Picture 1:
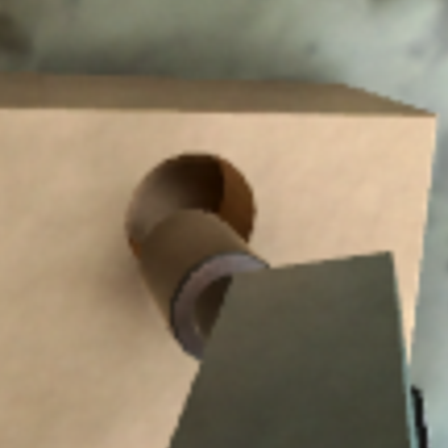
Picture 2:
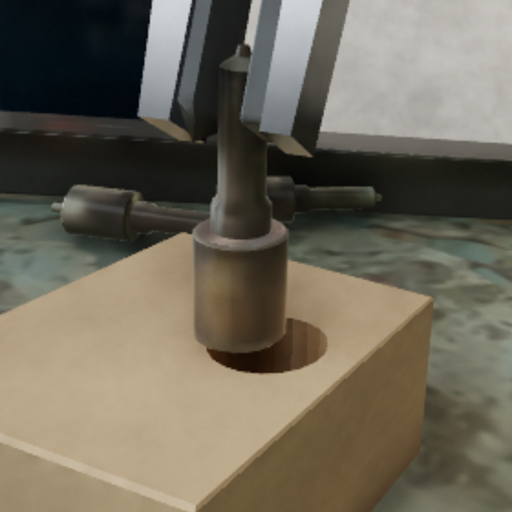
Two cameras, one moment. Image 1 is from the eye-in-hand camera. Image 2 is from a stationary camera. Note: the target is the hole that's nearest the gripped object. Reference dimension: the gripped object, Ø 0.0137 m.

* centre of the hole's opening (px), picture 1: (192, 219)
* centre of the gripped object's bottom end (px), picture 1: (187, 258)
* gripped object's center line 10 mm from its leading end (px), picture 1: (209, 286)
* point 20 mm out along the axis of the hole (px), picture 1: (239, 273)
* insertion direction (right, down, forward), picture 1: [-0.28, -0.18, 0.94]
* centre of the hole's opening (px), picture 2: (268, 343)
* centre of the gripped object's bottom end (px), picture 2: (240, 332)
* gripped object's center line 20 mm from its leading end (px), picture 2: (241, 212)
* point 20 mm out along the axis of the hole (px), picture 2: (271, 222)
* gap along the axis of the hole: 0 mm
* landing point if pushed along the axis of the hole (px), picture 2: (240, 333)
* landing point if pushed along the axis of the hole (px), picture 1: (187, 257)

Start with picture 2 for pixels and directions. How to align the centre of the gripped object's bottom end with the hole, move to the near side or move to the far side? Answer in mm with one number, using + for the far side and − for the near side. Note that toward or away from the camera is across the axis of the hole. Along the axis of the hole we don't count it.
-3

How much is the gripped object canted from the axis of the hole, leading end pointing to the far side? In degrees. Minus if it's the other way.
+1

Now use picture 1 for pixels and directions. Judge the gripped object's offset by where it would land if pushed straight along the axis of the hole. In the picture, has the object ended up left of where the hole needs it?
Yes

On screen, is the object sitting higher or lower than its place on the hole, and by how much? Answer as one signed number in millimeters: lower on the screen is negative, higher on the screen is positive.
-5 mm
